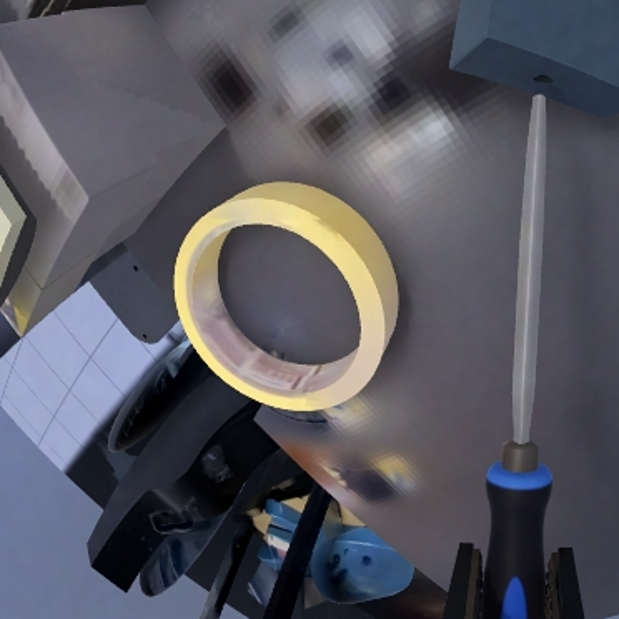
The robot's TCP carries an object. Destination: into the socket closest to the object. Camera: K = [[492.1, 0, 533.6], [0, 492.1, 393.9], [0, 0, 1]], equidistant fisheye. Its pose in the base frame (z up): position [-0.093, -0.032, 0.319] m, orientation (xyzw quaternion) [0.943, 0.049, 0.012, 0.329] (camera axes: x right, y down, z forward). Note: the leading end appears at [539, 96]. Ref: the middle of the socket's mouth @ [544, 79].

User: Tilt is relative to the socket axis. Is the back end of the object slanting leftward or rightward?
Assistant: It slants rightward.

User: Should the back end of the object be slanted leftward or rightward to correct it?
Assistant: It should be slanted leftward.

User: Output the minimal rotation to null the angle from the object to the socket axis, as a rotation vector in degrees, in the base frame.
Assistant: [0, -1, -2]

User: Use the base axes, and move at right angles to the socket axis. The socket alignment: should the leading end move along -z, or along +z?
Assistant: -z

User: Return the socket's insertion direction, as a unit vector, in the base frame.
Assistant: [0.00, 0.88, -0.47]

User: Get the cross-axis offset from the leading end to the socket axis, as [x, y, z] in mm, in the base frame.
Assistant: [1.0, -1.0, -1.9]
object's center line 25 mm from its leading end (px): [534, 183]
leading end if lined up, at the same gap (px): [542, 100]
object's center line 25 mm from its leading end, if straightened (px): [530, 183]
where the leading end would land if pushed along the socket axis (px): [541, 75]
